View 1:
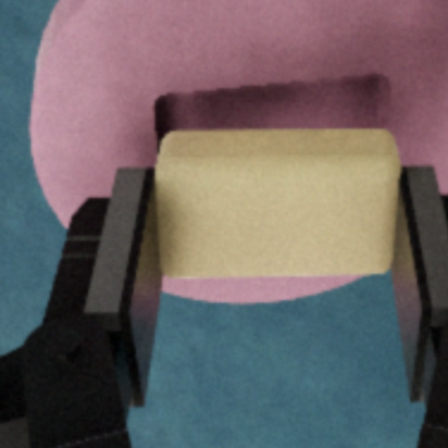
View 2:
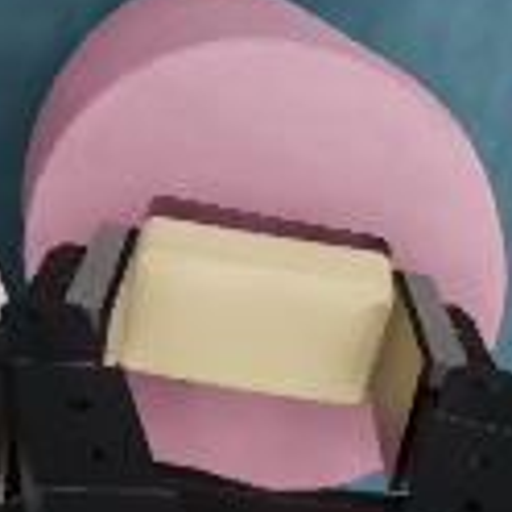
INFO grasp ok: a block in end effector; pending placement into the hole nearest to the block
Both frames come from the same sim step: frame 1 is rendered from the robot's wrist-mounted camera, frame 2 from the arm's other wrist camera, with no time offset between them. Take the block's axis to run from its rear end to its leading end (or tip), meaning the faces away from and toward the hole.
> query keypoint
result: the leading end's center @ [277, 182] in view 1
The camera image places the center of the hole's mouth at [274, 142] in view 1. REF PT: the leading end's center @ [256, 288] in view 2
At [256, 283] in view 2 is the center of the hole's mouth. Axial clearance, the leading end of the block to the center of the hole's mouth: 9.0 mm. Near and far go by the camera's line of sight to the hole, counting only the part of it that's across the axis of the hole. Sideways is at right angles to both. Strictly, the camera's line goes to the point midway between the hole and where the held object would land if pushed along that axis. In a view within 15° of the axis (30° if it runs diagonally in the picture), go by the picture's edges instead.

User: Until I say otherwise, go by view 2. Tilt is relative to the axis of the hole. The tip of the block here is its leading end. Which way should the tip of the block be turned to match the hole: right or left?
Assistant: Right
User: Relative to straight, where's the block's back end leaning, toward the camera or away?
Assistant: It's leaning away from the camera.
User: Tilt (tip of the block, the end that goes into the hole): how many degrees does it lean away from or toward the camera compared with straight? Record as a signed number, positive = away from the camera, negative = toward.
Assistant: -9°
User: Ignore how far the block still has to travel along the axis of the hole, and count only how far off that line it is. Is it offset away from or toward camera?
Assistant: Toward
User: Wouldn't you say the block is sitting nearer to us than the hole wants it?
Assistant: Yes
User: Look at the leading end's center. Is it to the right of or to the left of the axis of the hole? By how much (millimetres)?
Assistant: 0.2 mm right
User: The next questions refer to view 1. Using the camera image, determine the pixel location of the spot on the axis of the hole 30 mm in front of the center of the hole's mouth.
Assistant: [298, 245]
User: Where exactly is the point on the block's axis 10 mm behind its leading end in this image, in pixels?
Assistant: [277, 209]
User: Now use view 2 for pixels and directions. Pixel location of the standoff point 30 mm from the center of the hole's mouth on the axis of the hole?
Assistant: [229, 350]
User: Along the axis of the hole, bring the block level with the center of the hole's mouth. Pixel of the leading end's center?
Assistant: [263, 270]
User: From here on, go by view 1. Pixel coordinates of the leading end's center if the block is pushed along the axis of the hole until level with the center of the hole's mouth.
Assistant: [271, 154]
